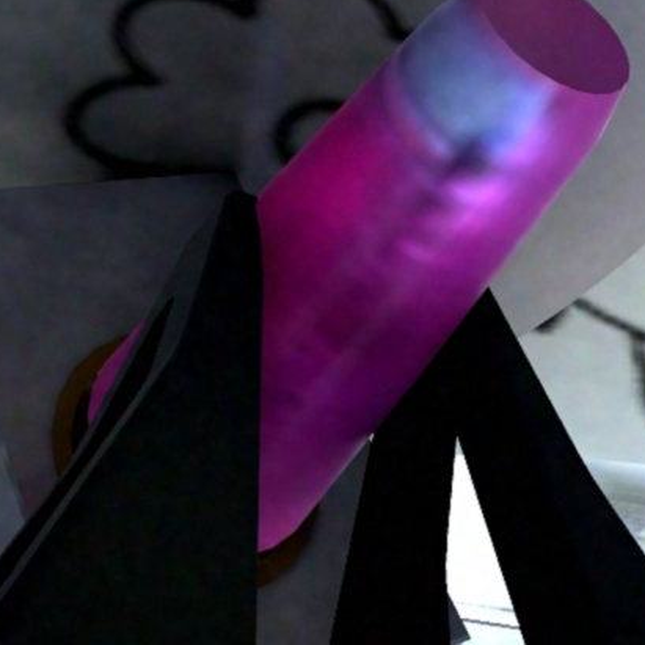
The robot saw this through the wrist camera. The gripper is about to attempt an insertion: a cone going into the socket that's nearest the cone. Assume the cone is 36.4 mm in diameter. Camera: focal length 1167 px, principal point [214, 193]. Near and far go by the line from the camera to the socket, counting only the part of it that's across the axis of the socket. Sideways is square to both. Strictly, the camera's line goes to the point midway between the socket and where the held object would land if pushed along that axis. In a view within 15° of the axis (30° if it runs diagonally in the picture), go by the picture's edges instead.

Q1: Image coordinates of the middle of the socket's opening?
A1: [190, 454]
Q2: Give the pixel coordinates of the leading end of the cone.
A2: [207, 435]
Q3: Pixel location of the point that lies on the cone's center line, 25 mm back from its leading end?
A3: [282, 347]
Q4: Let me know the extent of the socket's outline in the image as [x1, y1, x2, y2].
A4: [70, 346, 302, 575]
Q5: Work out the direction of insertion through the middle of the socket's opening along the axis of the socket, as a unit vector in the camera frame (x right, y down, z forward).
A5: [-0.40, 0.61, 0.68]
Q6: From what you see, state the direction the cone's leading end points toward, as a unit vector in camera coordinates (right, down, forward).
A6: [-0.40, 0.61, 0.69]
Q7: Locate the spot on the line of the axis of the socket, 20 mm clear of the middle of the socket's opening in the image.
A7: [245, 389]
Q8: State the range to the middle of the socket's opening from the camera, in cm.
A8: 18.4 cm
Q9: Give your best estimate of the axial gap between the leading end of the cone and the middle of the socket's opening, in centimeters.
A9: 1.0
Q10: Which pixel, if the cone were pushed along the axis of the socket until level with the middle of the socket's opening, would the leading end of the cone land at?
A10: [181, 466]
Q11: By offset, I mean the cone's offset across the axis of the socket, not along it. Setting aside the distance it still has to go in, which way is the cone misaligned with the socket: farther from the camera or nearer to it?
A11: Nearer
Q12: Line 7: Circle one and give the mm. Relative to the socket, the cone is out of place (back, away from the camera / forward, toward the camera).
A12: Forward, toward the camera, 3 mm
